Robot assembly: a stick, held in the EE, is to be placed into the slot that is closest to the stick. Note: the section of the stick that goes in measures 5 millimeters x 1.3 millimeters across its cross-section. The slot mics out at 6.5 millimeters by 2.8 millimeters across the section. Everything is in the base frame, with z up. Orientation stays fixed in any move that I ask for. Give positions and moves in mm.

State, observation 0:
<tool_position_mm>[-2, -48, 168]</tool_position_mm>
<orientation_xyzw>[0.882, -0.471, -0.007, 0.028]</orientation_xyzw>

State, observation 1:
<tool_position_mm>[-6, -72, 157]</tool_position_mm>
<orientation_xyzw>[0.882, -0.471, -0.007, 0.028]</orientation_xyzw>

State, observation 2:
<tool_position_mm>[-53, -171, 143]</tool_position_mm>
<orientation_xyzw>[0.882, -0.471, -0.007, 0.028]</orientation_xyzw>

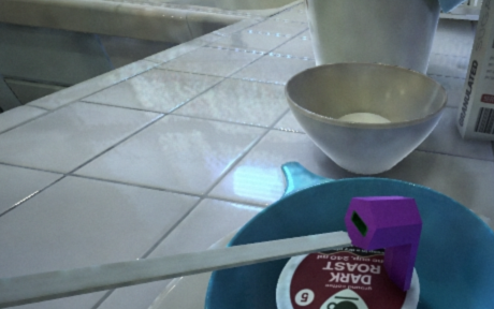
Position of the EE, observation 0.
[-2, -48, 168]
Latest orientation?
[0.882, -0.471, -0.007, 0.028]
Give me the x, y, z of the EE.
[-53, -171, 143]
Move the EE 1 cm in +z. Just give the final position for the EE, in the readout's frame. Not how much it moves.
[-53, -171, 153]
